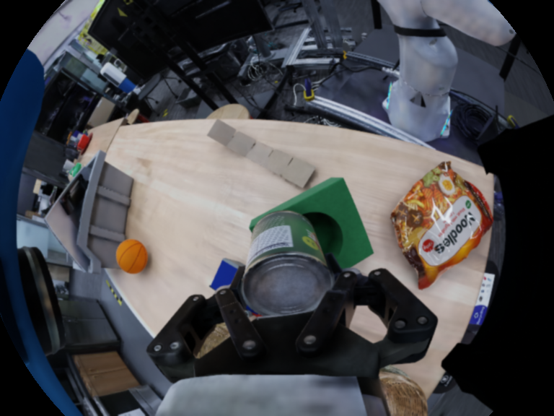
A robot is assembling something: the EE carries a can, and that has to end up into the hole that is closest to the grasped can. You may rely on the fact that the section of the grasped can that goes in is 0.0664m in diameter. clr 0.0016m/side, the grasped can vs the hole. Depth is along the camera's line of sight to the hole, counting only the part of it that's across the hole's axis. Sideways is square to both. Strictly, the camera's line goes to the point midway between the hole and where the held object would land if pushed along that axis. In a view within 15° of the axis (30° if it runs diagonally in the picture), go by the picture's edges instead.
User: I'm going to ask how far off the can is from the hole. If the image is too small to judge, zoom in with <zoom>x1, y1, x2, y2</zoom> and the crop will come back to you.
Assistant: <zoom>170, 110, 390, 330</zoom>
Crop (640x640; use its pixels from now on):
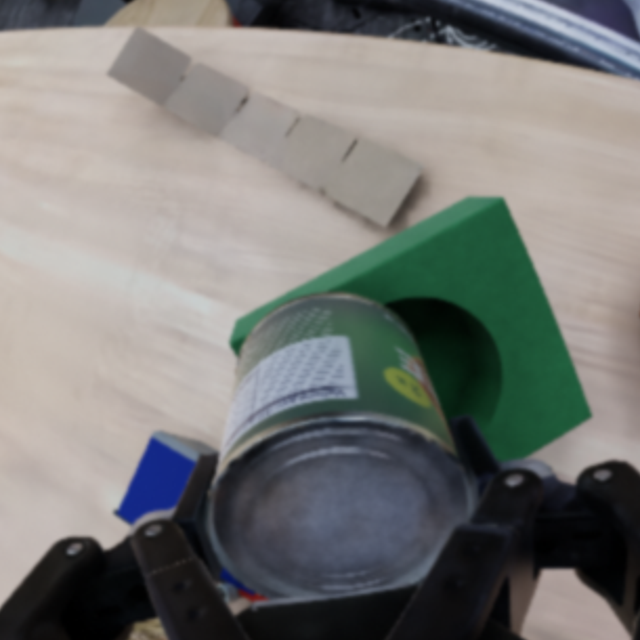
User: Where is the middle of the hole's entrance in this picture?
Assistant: (415, 388)
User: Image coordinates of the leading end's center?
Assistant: (330, 379)
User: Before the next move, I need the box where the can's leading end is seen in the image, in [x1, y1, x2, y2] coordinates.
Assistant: [236, 292, 423, 454]
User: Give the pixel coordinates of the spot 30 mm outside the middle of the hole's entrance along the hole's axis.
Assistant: (436, 417)
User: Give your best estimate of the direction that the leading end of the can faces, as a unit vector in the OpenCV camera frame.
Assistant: [-0.01, -0.35, 0.94]
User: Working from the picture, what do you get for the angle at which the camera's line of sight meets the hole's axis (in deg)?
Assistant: 23
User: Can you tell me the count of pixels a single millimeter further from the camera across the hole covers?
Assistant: 2.4
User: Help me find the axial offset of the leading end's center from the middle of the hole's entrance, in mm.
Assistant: 8.0
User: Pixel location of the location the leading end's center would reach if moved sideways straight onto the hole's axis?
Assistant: (420, 395)
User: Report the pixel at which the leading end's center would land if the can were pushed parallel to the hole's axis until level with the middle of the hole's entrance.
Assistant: (328, 372)
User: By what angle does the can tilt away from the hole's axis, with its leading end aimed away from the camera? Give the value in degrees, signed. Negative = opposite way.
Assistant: -9
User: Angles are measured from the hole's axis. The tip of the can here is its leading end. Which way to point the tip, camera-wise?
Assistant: Away from the camera.
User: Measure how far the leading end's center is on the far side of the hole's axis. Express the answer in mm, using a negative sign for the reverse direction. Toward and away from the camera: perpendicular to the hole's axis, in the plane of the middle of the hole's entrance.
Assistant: -21.2
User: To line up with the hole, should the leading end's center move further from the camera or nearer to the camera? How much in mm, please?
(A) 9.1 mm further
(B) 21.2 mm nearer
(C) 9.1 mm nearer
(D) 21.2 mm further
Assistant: D
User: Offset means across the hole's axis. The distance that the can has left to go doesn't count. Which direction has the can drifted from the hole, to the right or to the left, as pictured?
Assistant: It has drifted to the left.
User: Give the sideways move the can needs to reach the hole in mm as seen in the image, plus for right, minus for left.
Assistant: +26.2 mm
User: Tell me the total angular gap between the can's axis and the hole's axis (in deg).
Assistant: 12
